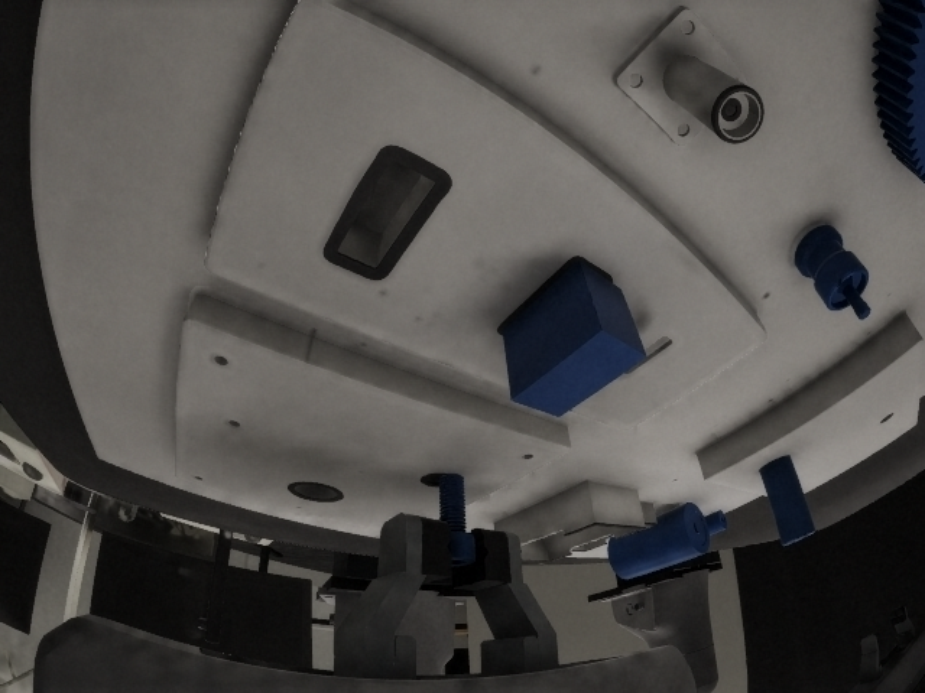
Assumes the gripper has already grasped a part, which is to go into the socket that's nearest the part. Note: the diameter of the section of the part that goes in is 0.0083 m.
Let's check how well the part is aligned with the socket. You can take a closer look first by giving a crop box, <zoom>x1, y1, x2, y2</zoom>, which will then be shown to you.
<zoom>360, 430, 510, 580</zoom>
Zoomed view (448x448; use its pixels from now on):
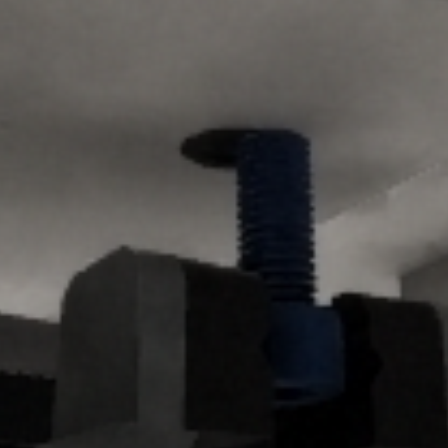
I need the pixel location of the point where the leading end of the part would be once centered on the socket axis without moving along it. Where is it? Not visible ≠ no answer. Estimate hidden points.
[236, 155]
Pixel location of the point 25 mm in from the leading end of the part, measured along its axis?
[278, 359]
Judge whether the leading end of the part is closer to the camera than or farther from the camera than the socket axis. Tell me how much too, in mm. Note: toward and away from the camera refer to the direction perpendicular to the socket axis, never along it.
Closer, 4.3 mm
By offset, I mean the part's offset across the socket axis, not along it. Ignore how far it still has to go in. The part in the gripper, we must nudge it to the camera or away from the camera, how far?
Away from the camera, 4.3 mm.
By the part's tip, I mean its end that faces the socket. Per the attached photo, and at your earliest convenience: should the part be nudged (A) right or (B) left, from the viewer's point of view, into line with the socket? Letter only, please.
B
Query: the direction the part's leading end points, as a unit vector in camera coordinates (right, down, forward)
[-0.04, -0.75, 0.66]
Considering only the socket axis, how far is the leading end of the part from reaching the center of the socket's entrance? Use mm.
0.7 mm
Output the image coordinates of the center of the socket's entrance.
[236, 150]
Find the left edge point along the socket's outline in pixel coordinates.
[197, 150]
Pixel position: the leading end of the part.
[272, 140]
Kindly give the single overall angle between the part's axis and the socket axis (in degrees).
1 degree
